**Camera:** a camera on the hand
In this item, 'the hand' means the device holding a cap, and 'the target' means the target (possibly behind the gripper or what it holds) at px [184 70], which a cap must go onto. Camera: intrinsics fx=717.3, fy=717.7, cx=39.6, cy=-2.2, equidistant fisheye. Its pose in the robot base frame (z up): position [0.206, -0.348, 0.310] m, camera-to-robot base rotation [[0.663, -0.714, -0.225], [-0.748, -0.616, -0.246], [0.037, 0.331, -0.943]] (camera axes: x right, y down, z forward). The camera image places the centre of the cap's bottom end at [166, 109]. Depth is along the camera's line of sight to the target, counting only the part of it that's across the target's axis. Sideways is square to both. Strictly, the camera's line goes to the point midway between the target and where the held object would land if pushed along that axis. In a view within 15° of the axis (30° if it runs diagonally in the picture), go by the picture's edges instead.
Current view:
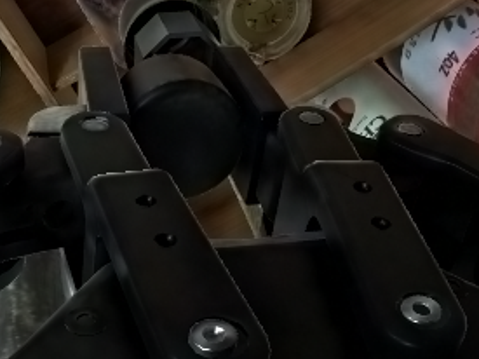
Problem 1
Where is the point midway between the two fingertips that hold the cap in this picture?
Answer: [157, 83]
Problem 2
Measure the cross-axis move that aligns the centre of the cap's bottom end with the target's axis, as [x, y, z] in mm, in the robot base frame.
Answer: [6.3, -4.6, 0.0]
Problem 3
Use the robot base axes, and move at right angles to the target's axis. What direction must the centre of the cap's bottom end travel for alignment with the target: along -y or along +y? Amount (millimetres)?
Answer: 4.6 mm -y
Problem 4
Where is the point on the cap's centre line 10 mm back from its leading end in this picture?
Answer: [175, 127]
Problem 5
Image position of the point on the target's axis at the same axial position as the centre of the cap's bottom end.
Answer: [200, 101]
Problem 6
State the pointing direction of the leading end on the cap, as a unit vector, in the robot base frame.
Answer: [-0.06, -0.07, -1.00]
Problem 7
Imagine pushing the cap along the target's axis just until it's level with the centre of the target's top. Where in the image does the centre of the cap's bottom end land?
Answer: [153, 77]
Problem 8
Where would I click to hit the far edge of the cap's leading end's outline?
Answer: [188, 155]
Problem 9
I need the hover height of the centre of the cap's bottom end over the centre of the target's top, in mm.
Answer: 16.6
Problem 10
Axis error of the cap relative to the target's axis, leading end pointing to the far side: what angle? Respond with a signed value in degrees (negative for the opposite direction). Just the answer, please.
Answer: 5.0
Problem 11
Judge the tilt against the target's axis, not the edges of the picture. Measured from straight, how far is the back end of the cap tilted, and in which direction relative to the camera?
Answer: 5.0°, toward the camera
